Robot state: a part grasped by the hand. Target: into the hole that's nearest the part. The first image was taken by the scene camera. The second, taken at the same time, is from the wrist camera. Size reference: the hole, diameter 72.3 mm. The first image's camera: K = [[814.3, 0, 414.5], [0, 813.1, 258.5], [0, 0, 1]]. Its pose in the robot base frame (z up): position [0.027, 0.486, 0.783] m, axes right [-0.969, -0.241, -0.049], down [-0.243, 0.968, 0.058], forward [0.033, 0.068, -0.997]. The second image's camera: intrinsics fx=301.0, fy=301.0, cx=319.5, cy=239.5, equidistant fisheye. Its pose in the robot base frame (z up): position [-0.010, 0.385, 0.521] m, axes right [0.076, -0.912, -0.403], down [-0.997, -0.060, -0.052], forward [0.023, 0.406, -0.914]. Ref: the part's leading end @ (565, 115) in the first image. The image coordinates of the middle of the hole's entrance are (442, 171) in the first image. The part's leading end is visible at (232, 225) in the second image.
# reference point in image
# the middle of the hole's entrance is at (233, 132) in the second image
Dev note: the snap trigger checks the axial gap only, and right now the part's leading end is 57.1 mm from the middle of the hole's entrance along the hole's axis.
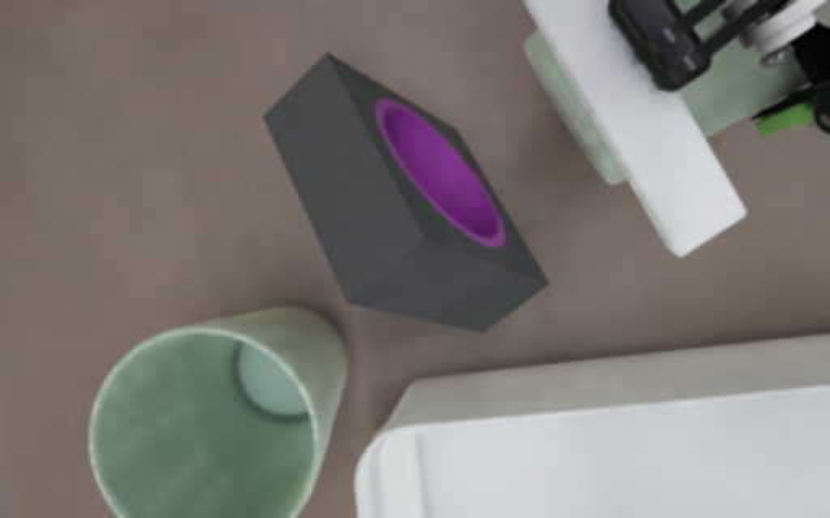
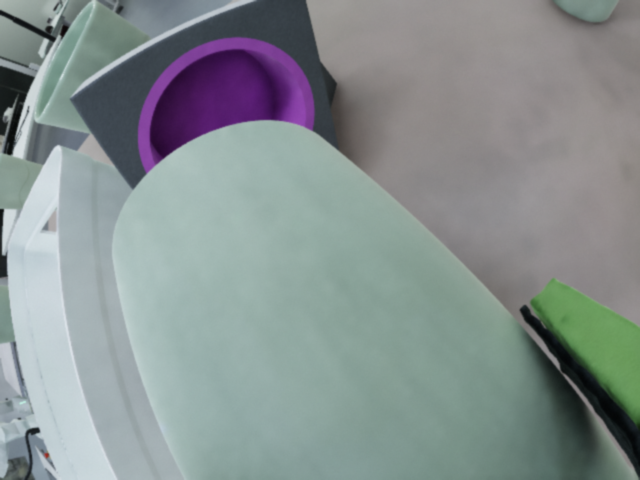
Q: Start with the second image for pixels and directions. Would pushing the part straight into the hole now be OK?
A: No. Swing the part's rear end 3° left and 14° up in the image, pivoting on its leading end. Move the part 20.3 mm right and 1.3 mm up in the image. Then slide it straight in.
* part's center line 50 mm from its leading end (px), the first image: (679, 43)
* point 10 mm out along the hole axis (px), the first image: (459, 157)
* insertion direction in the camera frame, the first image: [-0.72, 0.59, 0.37]
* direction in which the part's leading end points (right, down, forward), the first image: [-0.84, 0.52, 0.17]
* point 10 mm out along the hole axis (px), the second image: (241, 139)
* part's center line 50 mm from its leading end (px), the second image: (339, 390)
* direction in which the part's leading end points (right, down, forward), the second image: [-0.56, -0.73, 0.40]
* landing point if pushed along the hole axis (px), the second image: (189, 149)
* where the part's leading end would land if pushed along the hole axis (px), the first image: (458, 204)
